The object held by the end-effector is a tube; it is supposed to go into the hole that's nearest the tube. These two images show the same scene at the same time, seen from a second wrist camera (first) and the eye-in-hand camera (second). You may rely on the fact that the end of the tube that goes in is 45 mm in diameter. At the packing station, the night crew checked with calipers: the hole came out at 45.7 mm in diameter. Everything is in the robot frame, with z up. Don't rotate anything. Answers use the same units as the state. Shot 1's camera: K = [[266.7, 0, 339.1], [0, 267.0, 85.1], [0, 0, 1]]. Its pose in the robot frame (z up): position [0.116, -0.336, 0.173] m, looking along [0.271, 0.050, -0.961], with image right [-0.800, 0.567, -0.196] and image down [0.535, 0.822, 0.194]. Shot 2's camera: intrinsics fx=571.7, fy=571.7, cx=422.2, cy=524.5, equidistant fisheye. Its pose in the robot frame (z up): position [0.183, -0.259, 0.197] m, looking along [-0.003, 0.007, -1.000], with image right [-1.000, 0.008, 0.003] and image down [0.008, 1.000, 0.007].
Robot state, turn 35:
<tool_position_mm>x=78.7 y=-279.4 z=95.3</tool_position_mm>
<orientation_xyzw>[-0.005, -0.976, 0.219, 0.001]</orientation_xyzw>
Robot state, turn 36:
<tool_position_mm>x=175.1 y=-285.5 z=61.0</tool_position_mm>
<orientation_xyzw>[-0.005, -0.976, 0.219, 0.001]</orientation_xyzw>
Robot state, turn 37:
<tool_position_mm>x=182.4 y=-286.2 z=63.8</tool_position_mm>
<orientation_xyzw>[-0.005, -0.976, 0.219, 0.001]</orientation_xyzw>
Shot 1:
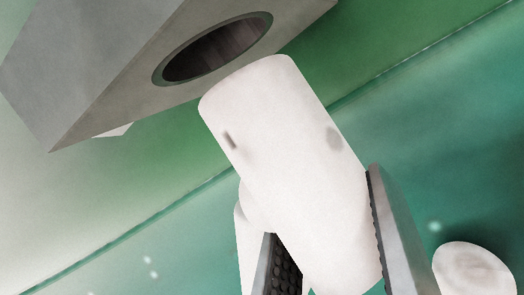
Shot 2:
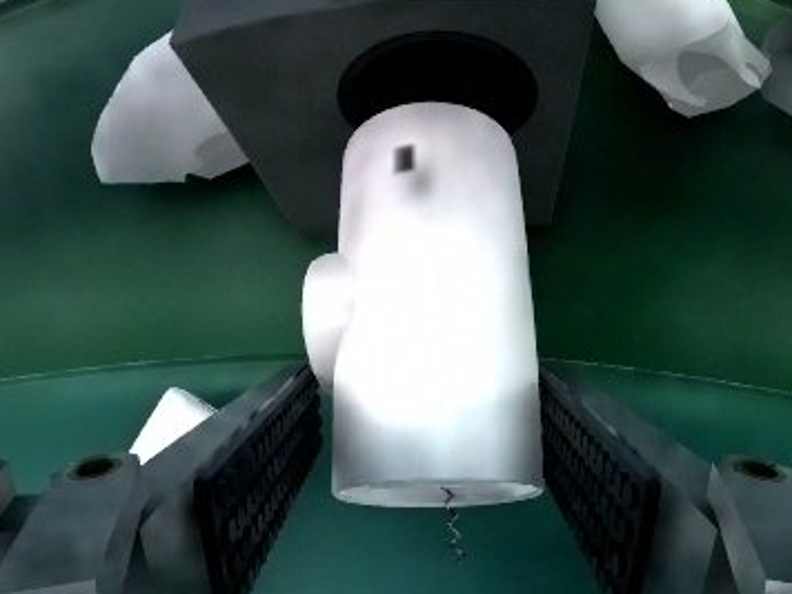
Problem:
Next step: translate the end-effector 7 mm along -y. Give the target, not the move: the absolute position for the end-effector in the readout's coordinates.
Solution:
x=182.4 y=-293.2 z=63.8
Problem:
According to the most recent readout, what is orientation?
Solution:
[-0.005, -0.976, 0.219, 0.001]
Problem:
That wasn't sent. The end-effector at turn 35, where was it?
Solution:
x=78.7 y=-279.4 z=95.3
